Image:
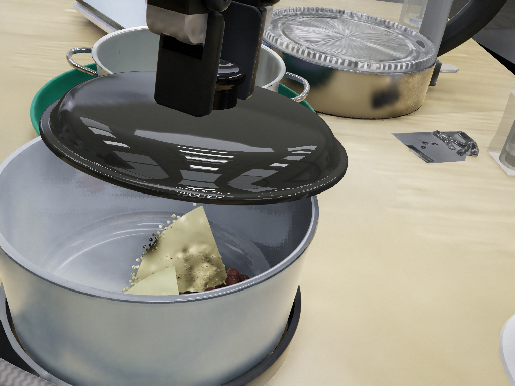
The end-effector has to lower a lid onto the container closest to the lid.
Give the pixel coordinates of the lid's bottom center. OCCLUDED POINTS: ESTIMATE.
(199, 133)
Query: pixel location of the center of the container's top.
(160, 185)
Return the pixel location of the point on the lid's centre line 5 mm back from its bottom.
(201, 122)
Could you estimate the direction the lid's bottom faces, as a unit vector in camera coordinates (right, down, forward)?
[-0.16, 0.89, 0.43]
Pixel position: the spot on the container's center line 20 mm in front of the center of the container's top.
(162, 139)
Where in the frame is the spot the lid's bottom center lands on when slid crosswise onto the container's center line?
(161, 158)
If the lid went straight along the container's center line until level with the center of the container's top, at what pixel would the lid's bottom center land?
(198, 159)
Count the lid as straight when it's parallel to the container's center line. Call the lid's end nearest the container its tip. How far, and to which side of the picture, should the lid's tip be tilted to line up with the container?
3° to the right
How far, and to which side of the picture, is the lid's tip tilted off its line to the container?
3° to the left
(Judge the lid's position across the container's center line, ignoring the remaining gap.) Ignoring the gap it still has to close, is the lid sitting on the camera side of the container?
No
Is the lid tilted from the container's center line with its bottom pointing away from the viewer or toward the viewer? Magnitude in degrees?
7° toward
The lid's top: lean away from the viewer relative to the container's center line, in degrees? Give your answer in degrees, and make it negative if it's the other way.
7
